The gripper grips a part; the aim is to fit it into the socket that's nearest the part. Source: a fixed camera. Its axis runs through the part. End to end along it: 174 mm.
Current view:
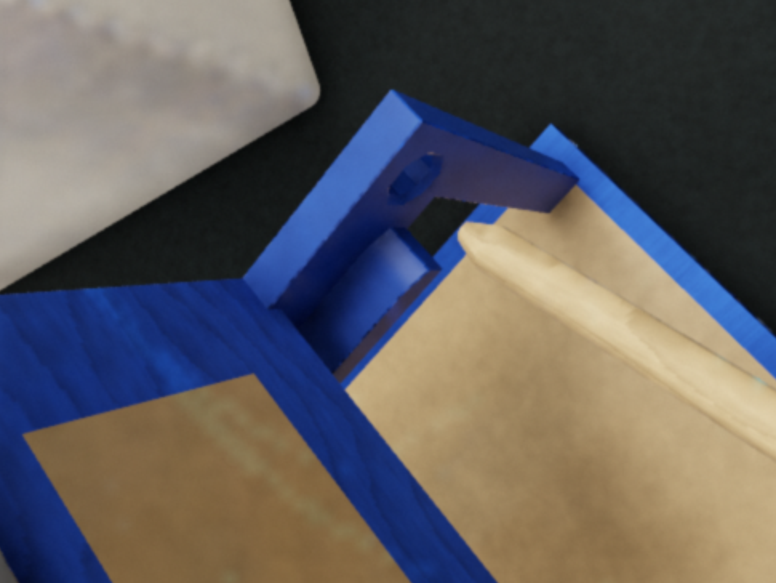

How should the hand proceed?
Tilt the part's back end 13.2° left and 9.9° away from the camera, pivoting on its leading end. Then slide it straight in.
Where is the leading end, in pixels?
(463, 230)
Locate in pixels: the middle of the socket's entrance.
(415, 179)
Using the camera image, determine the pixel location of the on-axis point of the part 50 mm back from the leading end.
(736, 400)
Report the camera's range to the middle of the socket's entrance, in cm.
11.3 cm
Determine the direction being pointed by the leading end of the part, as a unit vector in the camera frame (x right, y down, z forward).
[-0.79, -0.48, 0.39]
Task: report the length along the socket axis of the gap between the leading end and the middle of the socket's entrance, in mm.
12.6 mm
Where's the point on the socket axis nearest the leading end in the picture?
(462, 229)
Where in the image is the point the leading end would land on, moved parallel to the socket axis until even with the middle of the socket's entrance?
(415, 179)
